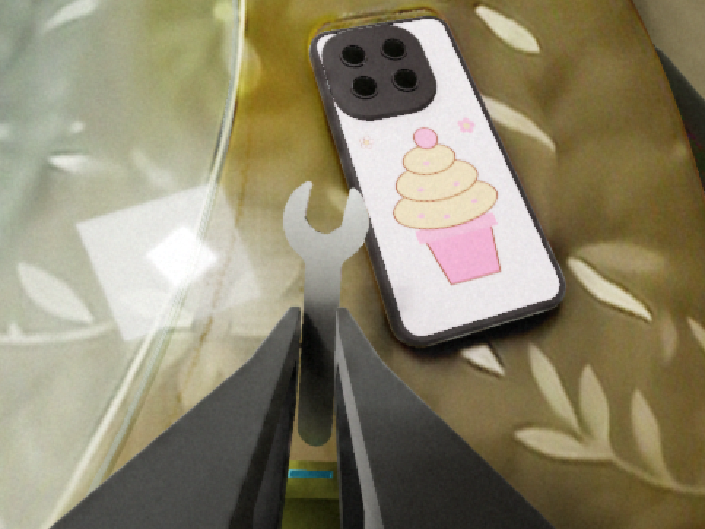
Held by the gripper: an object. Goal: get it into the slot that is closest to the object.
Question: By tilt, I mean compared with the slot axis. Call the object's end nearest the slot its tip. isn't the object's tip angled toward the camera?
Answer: yes
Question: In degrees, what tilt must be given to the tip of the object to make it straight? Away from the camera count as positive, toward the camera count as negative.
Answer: +4°
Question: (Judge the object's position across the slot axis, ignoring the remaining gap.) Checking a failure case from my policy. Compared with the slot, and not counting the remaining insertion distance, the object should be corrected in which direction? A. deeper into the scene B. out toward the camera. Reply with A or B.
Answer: B
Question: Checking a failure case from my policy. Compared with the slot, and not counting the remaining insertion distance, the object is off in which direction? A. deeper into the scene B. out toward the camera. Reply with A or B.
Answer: A
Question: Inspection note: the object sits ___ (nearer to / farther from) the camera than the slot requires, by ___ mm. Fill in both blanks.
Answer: Farther from, 5.3 mm
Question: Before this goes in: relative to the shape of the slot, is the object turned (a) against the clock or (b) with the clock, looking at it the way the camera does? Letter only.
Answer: b
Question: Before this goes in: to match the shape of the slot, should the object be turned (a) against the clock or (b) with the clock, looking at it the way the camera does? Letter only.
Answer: a
